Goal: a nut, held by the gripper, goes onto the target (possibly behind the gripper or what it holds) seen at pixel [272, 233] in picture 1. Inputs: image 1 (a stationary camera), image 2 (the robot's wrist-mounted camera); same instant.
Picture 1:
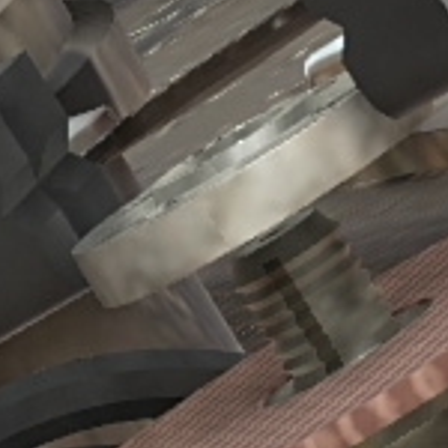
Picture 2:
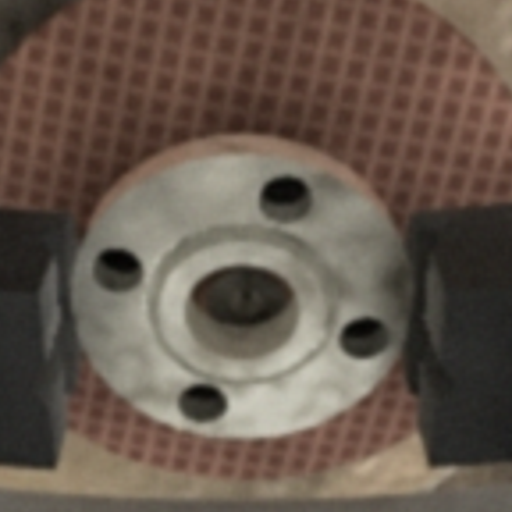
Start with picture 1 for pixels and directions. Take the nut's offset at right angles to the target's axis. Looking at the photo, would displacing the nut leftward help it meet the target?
Yes
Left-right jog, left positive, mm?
0.9 mm
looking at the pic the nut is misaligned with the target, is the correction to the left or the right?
to the left
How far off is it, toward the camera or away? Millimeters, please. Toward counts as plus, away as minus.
-3.2 mm
